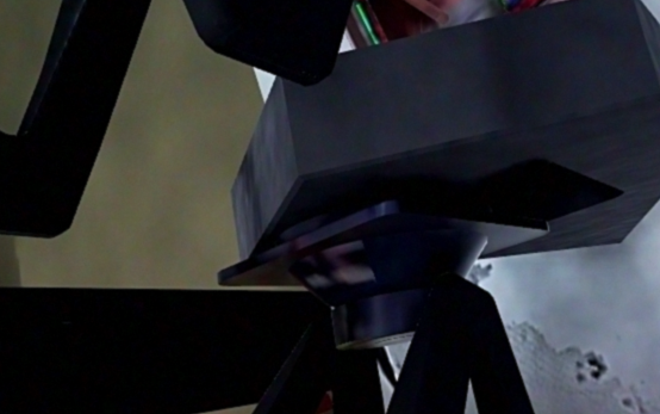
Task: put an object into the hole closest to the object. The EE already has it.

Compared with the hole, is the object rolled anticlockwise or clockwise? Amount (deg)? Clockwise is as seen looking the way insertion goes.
Anticlockwise, 5°
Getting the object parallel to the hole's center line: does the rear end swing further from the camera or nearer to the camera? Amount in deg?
Nearer, 1°
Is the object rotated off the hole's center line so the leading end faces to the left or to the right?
Right
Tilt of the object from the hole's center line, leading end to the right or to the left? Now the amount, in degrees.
Right, 2°
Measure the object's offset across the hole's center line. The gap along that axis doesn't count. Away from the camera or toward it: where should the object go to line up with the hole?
Away from it
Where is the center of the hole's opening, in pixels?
[485, 216]
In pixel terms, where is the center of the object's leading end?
[384, 226]
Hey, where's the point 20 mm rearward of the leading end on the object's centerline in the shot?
[399, 317]
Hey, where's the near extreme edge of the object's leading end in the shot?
[367, 197]
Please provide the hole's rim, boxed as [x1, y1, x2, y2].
[323, 155, 628, 254]
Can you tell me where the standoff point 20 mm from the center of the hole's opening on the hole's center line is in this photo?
[504, 298]
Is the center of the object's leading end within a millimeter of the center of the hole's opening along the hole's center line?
Yes
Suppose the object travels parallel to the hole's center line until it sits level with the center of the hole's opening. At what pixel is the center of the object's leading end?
[384, 223]
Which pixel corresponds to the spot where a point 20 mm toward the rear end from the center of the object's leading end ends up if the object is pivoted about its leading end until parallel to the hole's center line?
[402, 316]
